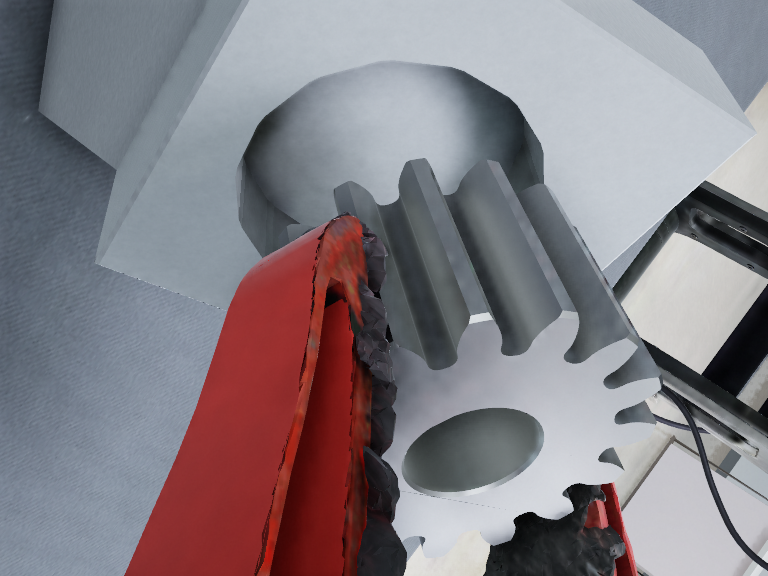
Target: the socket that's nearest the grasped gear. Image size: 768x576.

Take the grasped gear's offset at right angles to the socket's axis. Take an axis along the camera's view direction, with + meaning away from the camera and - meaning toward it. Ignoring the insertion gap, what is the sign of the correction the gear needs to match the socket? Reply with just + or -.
+
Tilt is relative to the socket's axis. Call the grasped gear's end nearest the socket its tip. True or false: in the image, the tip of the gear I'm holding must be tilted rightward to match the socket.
True
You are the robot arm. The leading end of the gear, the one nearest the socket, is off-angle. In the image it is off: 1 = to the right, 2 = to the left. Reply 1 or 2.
2
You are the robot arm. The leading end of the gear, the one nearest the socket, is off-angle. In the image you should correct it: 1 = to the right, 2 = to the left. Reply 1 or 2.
1
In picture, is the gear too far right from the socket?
Yes
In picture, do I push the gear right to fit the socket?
No
